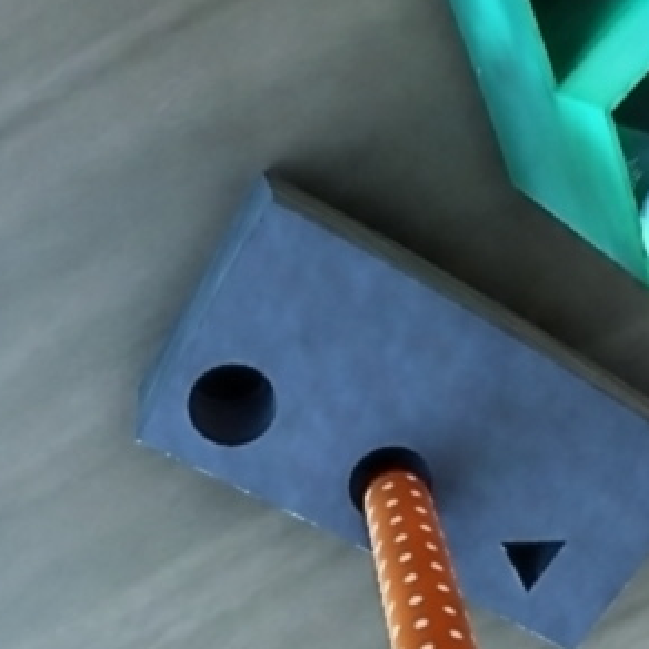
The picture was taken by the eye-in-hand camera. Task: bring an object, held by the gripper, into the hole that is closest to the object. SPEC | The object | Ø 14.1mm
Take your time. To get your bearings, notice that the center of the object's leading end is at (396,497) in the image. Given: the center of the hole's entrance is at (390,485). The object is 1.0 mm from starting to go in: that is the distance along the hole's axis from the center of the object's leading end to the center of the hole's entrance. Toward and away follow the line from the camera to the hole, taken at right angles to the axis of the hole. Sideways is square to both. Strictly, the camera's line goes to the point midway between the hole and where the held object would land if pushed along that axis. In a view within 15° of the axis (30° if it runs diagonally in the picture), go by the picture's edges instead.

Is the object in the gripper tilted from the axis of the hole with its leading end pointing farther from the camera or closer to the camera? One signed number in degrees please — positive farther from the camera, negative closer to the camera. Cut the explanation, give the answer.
1
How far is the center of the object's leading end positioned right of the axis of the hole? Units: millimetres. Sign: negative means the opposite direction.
0.1
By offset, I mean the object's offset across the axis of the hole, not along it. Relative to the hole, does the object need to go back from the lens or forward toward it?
Forward toward the lens, 2.9 mm.
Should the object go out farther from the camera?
No
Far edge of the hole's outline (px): (403,519)
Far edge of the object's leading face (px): (406,524)
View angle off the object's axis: 27°
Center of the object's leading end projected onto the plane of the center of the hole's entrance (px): (395,495)
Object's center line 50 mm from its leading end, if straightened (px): (442,621)
